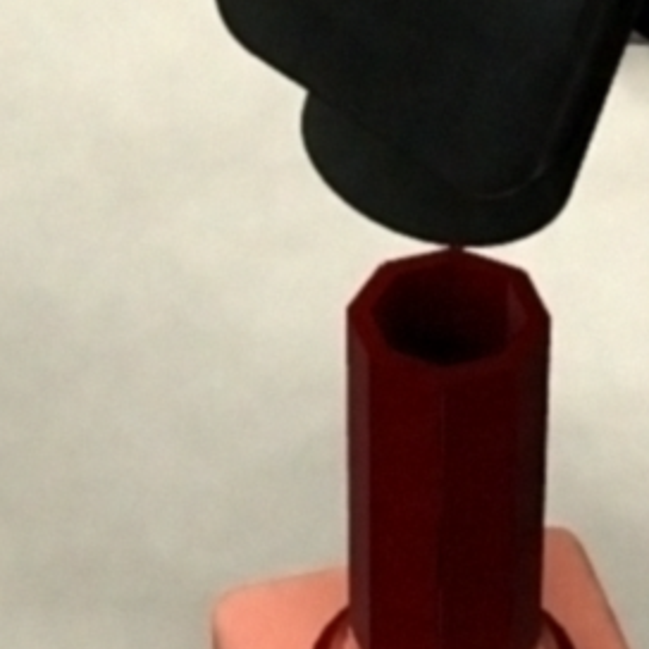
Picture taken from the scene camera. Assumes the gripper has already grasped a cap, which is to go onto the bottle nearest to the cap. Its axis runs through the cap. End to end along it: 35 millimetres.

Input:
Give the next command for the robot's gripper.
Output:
Swing the cap's top 14° to the left and 3° further from the camera, pivoting on its lower end. Shift the cap 1 mm to the right and 1 mm further from the camera. Then guide it straight on.
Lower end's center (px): (437, 150)
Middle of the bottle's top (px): (448, 313)
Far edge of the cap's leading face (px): (440, 56)
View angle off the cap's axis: 49°
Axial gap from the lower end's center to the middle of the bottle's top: 14 mm
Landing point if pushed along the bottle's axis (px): (435, 327)
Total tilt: 14°
